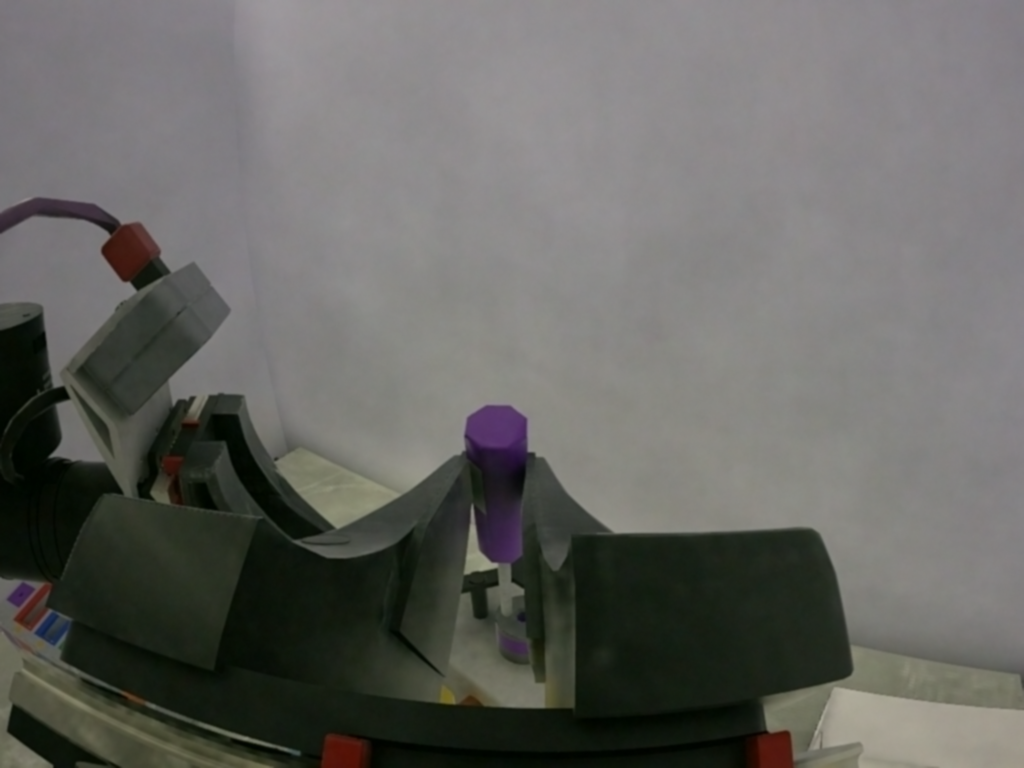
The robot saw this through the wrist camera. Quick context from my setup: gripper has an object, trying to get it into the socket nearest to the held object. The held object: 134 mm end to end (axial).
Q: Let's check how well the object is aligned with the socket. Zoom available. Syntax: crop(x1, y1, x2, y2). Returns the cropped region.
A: crop(450, 560, 550, 660)
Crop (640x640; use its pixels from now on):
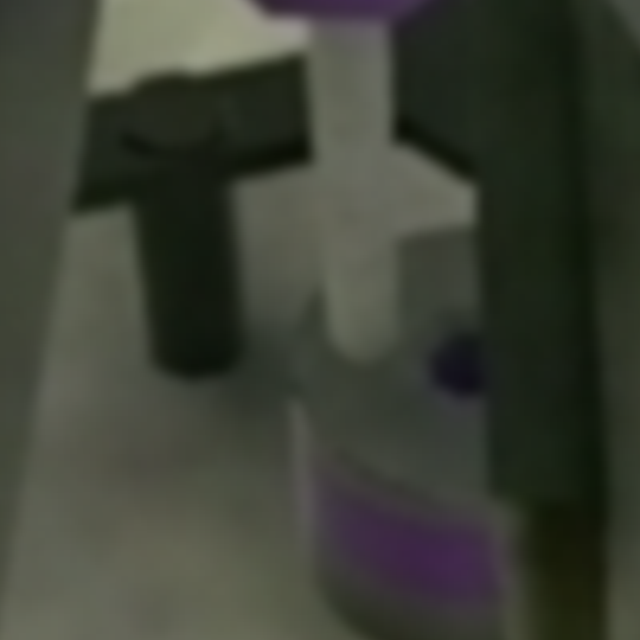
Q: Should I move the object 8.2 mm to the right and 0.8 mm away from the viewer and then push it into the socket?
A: Not yet. Swing the object's rear end 18° away from the viewer, pivoting on its leading end. Then make that move, and slide it straight in.
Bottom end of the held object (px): [365, 347]
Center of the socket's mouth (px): [474, 354]
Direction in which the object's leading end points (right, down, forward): [0.01, 0.75, 0.67]
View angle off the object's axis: 22°
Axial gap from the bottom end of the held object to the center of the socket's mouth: 2.2 mm
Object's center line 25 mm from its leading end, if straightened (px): [355, 127]
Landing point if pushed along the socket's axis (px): [366, 365]
